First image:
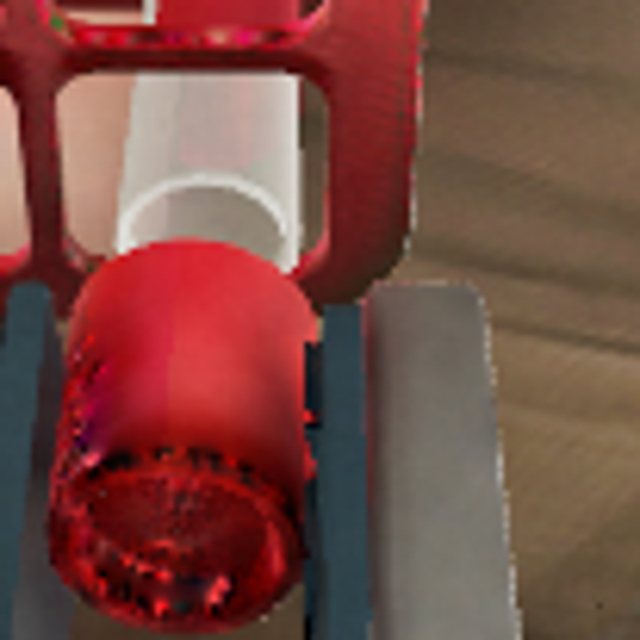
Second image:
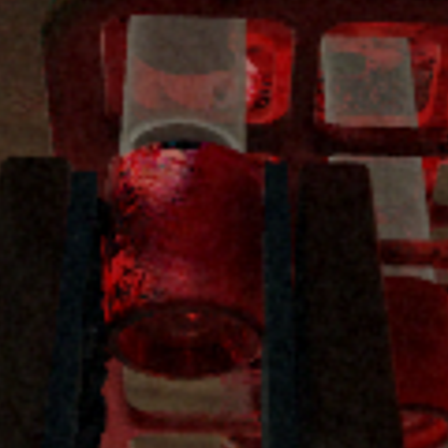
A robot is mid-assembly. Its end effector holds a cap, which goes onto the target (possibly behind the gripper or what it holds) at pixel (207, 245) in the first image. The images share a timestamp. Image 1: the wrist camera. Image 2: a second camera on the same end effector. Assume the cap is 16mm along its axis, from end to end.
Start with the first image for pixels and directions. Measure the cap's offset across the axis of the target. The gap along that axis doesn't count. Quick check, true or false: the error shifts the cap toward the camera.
False
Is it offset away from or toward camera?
Away
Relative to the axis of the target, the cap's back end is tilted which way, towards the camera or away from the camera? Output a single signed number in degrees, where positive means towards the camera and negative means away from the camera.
1
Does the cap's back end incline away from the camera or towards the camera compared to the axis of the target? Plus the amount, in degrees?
towards, 1 degree
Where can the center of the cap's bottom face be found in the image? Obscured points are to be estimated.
[193, 328]
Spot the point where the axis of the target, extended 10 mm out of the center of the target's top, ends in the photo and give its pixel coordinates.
[200, 367]
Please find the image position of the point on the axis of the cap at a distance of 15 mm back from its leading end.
[177, 533]
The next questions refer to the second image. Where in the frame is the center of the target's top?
[182, 155]
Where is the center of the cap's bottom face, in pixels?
[187, 184]
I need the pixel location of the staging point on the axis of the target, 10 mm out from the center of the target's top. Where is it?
[178, 246]
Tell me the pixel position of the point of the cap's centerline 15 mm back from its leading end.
[184, 331]
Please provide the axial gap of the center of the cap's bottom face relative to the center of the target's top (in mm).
4.9 mm
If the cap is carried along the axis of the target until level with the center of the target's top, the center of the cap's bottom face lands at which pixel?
[189, 141]
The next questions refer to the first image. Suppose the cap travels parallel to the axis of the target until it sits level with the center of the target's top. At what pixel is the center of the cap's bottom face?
[197, 271]
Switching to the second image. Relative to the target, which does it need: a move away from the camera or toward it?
away
